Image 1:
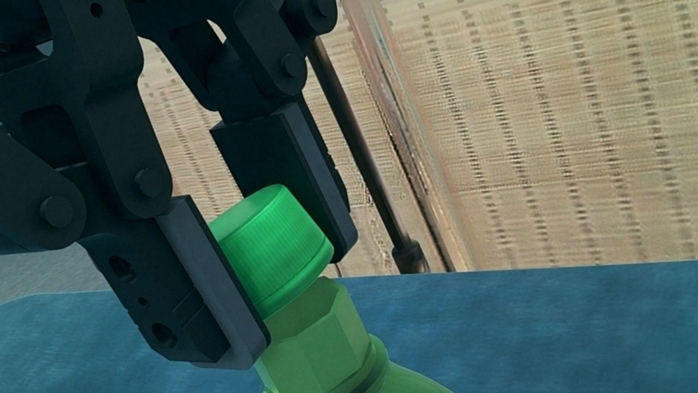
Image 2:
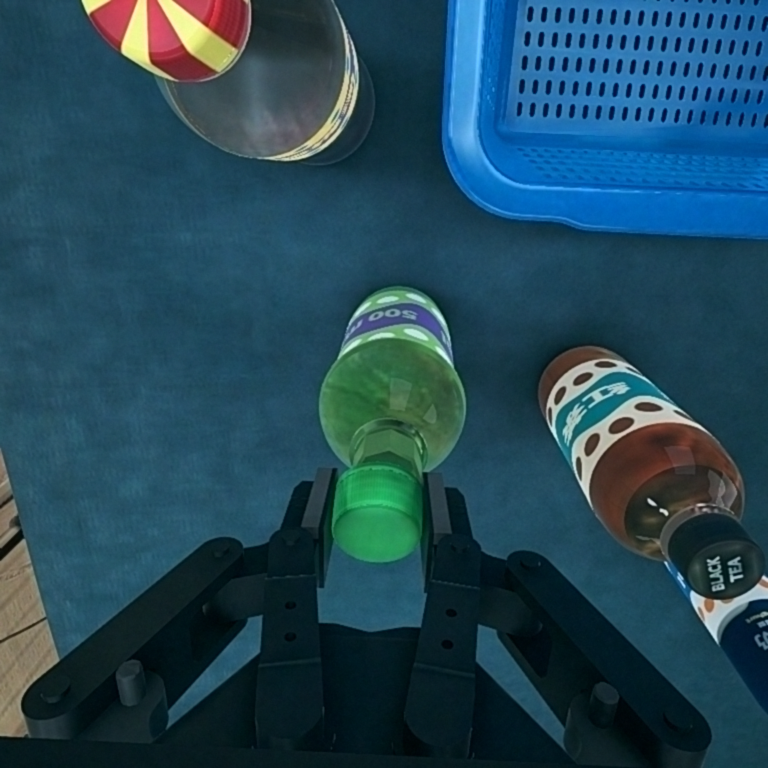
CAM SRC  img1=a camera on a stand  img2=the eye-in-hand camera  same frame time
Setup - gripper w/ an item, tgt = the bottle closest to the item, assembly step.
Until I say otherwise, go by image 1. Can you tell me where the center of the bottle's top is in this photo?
(291,310)
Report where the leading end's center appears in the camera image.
(276,288)
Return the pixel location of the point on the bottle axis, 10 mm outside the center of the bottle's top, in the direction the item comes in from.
(272,272)
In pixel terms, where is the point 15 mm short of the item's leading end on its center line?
(236,234)
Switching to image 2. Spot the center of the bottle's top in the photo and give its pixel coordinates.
(386,478)
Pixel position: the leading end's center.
(379,493)
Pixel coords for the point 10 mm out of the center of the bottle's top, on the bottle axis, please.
(385,493)
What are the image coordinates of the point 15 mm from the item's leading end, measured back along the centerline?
(376,527)
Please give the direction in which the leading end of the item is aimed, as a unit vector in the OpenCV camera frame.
[0.04, -0.57, 0.82]
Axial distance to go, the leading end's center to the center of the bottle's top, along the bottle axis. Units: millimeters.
4 mm
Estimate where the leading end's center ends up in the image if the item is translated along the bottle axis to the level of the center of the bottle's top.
(379,487)
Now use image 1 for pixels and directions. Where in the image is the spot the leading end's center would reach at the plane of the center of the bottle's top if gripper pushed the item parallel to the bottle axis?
(284,304)
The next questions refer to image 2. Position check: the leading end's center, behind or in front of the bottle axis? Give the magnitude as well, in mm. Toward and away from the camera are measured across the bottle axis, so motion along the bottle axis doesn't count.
Behind, 4 mm
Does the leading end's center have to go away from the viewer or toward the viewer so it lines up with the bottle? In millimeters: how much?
Toward, 4 mm
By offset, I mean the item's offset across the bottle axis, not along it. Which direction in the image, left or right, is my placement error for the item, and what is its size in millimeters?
Left, 2 mm
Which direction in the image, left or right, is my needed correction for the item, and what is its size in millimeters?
Right, 2 mm
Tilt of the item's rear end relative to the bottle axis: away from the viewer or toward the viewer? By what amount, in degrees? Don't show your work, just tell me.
Away, 14 degrees
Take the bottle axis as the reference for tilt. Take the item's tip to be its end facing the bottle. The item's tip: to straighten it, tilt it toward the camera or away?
Away, by 14°.
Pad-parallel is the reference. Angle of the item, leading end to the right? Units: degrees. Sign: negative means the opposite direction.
1
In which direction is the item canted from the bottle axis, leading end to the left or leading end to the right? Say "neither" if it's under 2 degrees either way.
neither
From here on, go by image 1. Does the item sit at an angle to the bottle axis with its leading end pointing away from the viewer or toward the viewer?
Toward
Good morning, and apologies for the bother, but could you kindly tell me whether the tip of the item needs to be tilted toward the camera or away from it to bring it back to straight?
Away
